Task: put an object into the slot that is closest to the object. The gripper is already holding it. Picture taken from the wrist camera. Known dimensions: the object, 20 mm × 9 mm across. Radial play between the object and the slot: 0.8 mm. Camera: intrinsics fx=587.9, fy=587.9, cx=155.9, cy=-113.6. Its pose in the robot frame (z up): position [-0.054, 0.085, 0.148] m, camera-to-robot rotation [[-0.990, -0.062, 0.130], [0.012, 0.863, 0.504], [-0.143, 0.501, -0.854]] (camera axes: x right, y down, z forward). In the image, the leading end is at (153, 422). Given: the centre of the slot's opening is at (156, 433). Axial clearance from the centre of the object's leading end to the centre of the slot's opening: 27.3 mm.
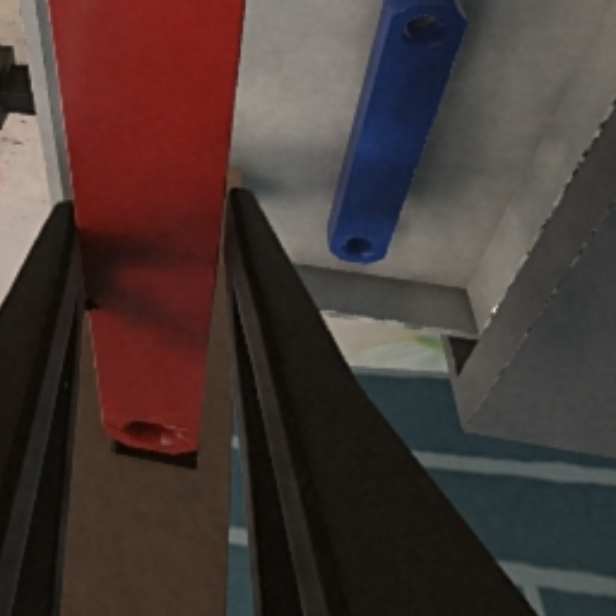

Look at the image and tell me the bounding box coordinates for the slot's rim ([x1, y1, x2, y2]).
[110, 399, 200, 470]

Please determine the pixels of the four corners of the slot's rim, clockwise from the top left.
(118, 399), (200, 415), (196, 470), (110, 452)

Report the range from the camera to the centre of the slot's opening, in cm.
20.4 cm

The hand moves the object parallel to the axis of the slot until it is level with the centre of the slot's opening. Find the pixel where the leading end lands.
(154, 467)

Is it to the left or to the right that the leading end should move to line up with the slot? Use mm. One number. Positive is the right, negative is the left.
0.7

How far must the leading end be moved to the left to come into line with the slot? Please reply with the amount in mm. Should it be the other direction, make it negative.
-0.7

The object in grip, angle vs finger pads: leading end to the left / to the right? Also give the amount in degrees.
0°

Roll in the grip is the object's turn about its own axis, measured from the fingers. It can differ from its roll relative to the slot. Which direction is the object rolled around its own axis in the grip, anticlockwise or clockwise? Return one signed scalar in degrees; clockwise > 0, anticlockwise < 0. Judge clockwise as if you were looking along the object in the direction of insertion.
9

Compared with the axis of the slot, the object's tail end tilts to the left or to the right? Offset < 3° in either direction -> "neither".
neither

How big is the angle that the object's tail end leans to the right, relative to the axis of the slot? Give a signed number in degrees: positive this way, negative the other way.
0

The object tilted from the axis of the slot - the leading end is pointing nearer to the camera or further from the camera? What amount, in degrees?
2° further

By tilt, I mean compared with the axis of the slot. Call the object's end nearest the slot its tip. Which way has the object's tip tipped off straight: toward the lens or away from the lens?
Away from the lens, by 2°.

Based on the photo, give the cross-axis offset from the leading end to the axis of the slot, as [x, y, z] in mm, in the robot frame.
[0.4, 0.0, -6.5]

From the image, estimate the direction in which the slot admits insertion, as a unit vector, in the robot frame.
[0.01, 1.00, 0.00]

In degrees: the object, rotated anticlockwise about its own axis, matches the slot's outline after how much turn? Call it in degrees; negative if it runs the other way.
-1

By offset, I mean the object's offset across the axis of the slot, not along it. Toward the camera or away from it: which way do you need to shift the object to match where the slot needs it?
Away

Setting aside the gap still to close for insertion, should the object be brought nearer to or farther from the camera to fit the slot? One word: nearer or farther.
farther

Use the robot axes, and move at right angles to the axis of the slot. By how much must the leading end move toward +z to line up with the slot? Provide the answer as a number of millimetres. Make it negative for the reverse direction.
-6.5
